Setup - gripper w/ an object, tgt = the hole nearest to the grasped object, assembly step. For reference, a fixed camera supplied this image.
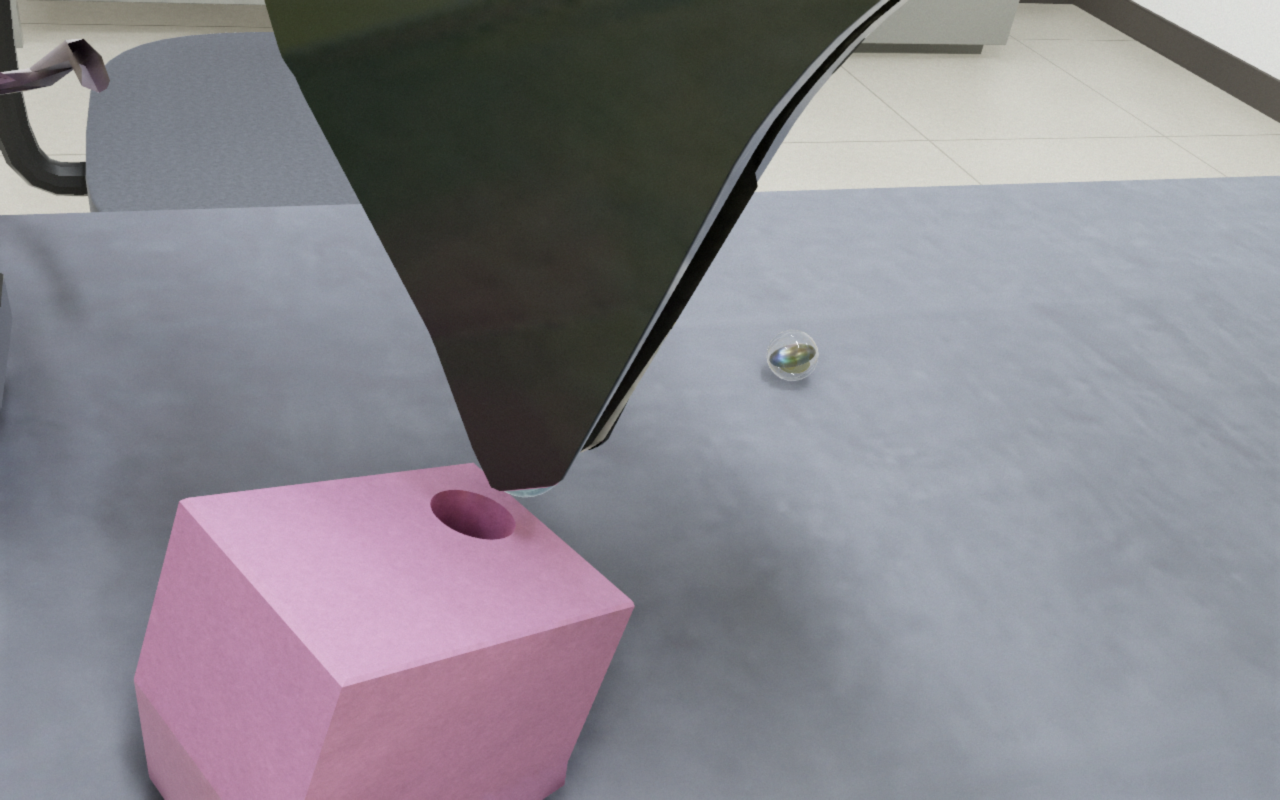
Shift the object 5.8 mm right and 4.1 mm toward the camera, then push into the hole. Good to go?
Not yet. That move goes the wrong way. Tilt the object's back end 9 deg right and 3 deg toward the camera, pivoting on its leading end. Move the object 5.8 mm left and 4.1 mm toward the camera. Then push it straight in.
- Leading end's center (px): (518, 492)
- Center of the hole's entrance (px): (473, 514)
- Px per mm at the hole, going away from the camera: 2.9
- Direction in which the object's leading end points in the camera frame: [-0.20, 0.93, 0.32]
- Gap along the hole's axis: 4.4 mm
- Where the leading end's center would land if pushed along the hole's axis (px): (510, 514)
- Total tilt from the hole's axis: 9 deg
